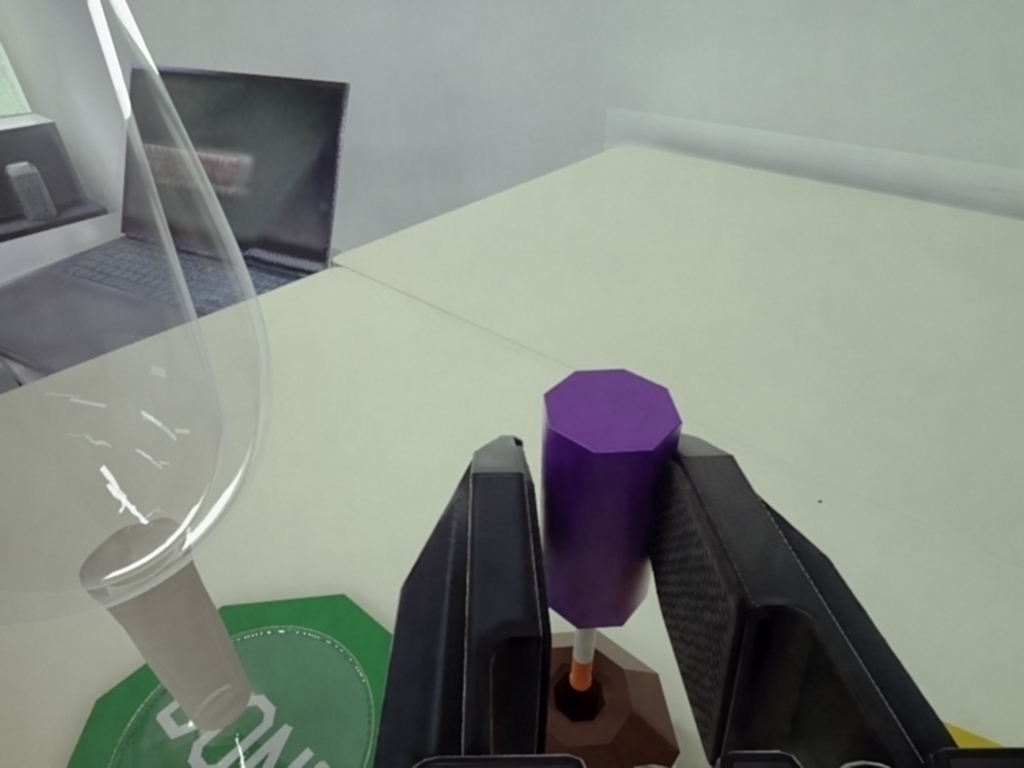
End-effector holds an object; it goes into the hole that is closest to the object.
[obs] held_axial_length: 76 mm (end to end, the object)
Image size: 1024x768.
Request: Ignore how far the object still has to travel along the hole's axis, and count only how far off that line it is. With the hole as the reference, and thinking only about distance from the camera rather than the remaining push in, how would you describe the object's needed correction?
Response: Further from the camera
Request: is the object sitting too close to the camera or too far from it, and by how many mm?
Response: too close to the camera, 1.9 mm
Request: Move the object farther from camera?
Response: Yes
